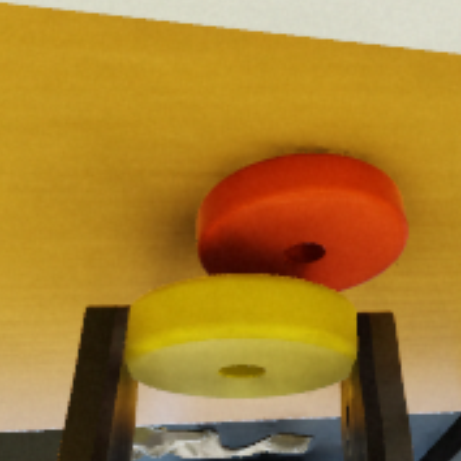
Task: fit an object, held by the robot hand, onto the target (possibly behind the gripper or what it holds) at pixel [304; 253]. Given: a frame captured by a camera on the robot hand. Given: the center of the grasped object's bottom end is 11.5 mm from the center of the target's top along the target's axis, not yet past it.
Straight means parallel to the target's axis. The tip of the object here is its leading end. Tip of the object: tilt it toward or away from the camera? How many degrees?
Away, 6°

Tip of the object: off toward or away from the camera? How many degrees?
Toward, 6°

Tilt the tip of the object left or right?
Left

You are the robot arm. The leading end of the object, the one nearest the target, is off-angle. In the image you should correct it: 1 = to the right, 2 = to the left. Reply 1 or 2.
2

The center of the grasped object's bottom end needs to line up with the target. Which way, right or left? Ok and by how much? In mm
right, 11.5 mm

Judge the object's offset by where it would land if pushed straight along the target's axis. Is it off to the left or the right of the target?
left

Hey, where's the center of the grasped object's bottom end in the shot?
(242, 314)

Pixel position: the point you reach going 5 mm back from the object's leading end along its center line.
(242, 344)

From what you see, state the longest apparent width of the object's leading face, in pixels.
232 px

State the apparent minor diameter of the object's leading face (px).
78 px

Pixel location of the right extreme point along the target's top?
(409, 243)

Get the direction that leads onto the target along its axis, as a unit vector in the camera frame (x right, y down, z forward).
[-0.09, -0.75, 0.66]

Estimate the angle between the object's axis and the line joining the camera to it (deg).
71°

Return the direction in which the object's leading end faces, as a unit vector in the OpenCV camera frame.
[-0.02, -0.82, 0.58]

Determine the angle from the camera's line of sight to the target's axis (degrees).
61°

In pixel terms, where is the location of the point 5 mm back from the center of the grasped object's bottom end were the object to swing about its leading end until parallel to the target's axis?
(244, 343)

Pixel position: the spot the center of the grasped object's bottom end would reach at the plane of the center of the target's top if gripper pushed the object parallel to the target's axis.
(239, 252)

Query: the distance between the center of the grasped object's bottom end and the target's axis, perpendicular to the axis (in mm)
11.8 mm
